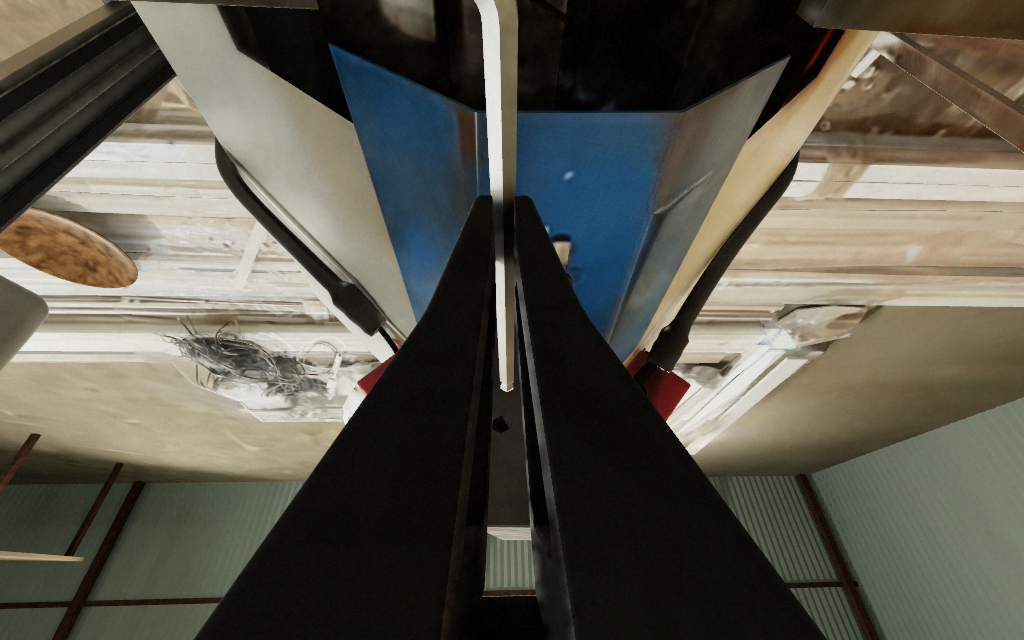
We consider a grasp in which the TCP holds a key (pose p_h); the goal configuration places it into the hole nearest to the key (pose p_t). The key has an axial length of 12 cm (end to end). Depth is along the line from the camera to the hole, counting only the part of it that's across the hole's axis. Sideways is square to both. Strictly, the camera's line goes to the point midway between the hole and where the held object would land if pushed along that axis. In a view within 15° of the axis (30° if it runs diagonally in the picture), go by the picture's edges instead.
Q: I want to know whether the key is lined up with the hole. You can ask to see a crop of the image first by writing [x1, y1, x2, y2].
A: [440, 330, 570, 460]
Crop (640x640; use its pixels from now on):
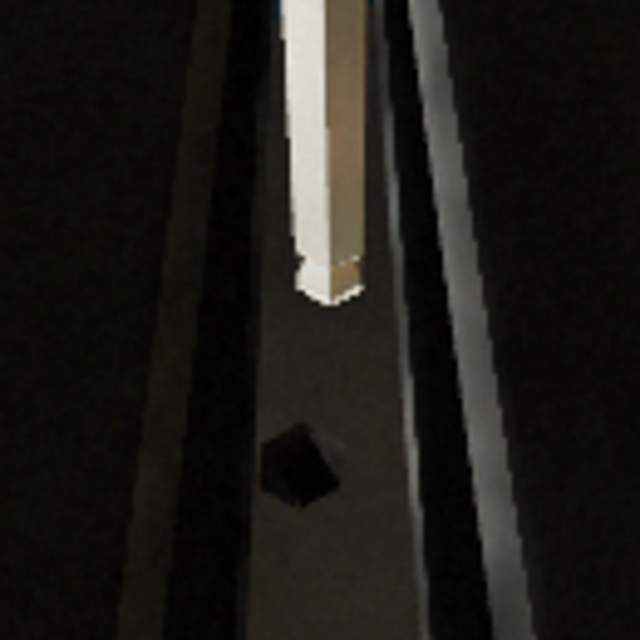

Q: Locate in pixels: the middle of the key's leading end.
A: [330, 281]

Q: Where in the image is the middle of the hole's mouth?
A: [300, 465]

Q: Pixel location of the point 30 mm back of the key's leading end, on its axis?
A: [325, 65]

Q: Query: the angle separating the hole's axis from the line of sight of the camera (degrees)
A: 23.2 degrees

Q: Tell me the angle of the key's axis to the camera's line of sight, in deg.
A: 26.6 degrees

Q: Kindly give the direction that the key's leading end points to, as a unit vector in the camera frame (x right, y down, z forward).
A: [0.00, 0.60, 0.80]

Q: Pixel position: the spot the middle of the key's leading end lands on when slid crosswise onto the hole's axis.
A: [263, 403]

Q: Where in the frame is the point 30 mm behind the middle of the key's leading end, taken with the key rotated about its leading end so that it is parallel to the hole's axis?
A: [237, 80]

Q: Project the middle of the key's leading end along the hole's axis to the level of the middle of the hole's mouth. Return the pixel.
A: [362, 350]

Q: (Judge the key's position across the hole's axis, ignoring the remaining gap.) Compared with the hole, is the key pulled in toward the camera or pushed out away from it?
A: Pushed out

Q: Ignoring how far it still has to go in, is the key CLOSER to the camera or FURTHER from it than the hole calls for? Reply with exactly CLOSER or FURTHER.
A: FURTHER

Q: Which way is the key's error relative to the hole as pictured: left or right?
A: Right

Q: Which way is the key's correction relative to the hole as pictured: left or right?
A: Left

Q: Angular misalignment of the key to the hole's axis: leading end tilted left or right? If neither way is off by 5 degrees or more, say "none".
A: left
